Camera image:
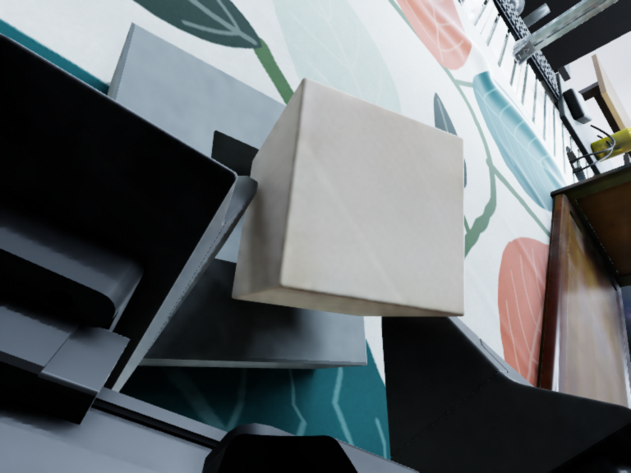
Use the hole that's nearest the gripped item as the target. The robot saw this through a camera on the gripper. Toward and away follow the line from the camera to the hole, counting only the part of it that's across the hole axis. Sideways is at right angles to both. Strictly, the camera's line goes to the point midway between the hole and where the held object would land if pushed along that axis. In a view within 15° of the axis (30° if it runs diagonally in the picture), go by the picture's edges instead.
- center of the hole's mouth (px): [268, 208]
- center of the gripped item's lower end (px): [307, 239]
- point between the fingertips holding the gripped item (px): [318, 238]
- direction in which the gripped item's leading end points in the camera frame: [-0.39, 0.19, 0.90]
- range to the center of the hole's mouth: 14.1 cm
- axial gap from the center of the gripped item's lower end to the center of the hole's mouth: 12.6 mm
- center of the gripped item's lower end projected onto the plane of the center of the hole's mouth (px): [287, 249]
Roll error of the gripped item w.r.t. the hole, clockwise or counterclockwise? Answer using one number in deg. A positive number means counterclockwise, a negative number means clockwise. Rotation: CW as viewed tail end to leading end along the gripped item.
-1
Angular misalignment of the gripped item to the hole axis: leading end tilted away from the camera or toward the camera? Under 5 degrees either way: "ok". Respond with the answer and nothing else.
away
